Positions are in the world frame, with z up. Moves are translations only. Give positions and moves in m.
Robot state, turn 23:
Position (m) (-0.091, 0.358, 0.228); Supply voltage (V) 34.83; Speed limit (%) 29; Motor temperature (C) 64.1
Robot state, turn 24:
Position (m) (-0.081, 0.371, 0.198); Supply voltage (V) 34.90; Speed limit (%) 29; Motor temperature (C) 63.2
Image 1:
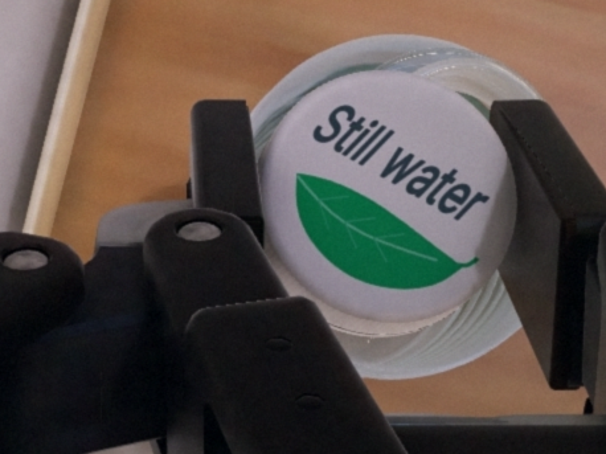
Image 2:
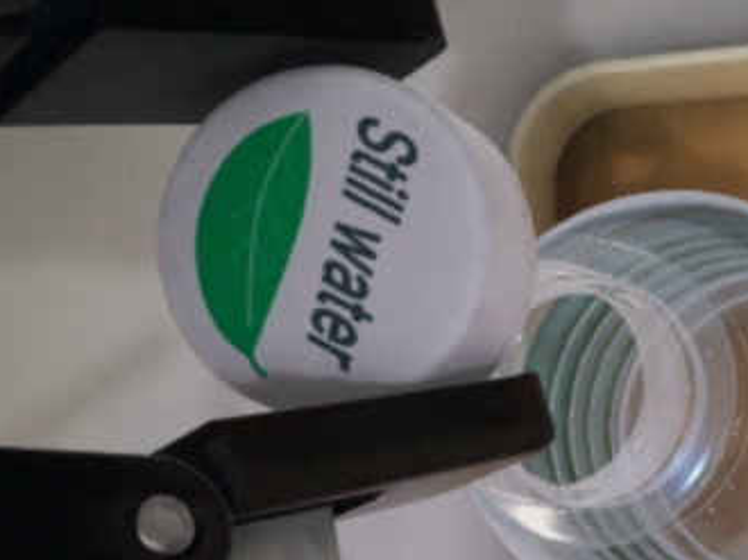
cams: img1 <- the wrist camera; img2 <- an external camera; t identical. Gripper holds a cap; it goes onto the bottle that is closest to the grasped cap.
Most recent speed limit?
29%

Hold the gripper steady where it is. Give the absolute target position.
(-0.081, 0.371, 0.198)

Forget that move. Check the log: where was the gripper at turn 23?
(-0.091, 0.358, 0.228)
